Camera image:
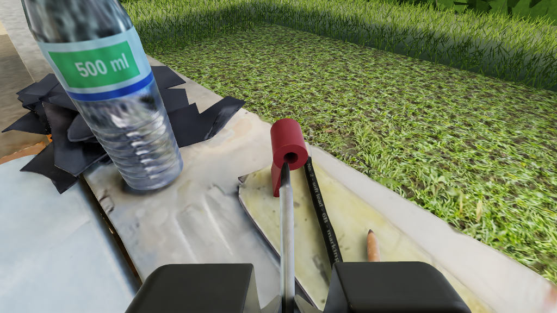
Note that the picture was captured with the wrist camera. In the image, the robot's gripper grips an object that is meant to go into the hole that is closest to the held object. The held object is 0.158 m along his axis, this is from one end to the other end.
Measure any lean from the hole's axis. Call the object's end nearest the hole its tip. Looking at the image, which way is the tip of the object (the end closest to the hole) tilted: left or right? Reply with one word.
right
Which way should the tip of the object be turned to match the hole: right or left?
Left
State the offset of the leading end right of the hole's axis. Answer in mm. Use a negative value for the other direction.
-5
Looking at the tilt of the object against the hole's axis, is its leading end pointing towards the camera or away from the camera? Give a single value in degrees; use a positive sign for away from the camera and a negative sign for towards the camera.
-15
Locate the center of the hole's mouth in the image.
[290, 158]
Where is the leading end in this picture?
[285, 162]
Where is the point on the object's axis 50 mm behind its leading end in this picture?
[286, 225]
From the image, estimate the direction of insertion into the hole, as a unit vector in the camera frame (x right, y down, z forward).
[-0.08, -0.65, 0.75]
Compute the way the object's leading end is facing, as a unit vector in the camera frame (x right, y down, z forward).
[0.01, -0.84, 0.55]
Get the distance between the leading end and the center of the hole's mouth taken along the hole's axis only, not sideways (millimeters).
5 mm
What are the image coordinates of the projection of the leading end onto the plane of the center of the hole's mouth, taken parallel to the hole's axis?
[285, 158]
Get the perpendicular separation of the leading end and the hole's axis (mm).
5 mm
